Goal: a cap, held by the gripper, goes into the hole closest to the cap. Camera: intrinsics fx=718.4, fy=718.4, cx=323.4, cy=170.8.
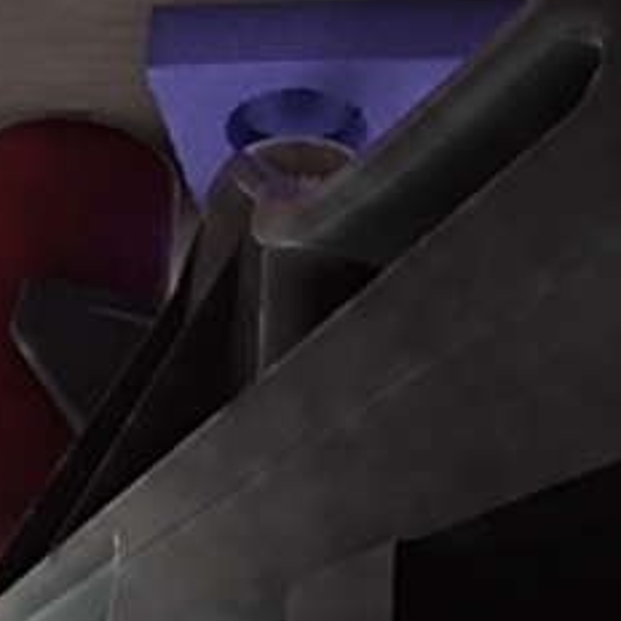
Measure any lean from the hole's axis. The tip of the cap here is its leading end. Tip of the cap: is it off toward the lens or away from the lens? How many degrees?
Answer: Away from the lens, 8°
